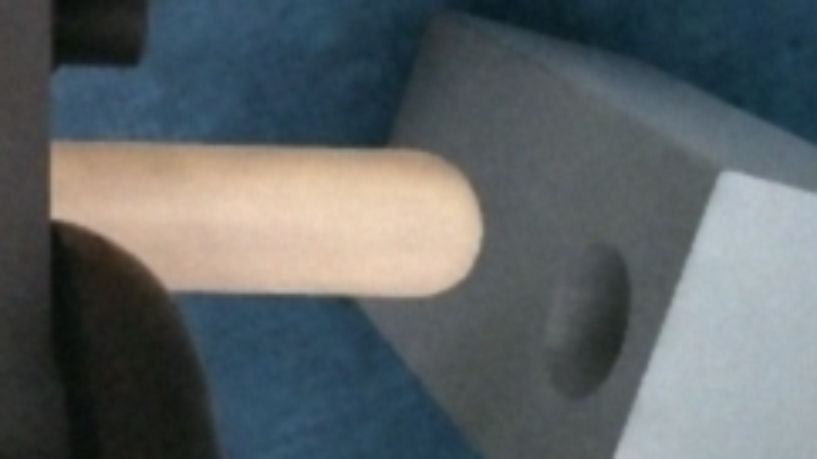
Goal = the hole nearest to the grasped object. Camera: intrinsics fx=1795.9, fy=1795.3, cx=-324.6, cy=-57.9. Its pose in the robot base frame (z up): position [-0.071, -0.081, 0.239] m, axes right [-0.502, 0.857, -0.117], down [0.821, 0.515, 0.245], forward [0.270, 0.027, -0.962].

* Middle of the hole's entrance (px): (586,320)
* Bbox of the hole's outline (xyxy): [545, 242, 630, 400]
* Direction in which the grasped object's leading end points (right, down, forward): [1.00, 0.04, 0.07]
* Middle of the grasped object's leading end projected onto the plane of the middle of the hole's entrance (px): (644,273)
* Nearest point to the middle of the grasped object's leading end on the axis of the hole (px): (413,273)
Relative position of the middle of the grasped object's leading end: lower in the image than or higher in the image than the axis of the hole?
Higher
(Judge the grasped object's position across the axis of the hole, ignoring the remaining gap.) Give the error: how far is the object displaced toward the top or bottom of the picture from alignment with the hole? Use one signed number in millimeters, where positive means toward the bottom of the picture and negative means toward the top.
-6 mm
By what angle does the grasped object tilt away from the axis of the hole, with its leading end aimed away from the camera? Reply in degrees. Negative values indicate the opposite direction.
+6
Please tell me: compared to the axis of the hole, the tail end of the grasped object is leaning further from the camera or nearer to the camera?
Nearer
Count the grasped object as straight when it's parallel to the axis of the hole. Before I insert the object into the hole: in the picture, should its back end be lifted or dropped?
Lifted
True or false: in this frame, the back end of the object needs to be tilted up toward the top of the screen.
True
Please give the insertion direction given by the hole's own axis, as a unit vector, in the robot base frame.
[-0.28, 0.96, 0.00]
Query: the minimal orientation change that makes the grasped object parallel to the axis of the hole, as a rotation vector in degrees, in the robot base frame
[10, 3, -11]
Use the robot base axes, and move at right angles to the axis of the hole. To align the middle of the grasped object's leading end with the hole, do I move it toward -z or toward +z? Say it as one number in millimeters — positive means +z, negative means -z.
-7
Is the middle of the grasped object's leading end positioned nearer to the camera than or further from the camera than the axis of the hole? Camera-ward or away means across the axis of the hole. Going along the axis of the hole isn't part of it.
Nearer
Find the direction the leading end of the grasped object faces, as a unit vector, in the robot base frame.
[-0.45, 0.87, -0.17]
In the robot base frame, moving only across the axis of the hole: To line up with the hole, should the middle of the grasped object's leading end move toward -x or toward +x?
+x
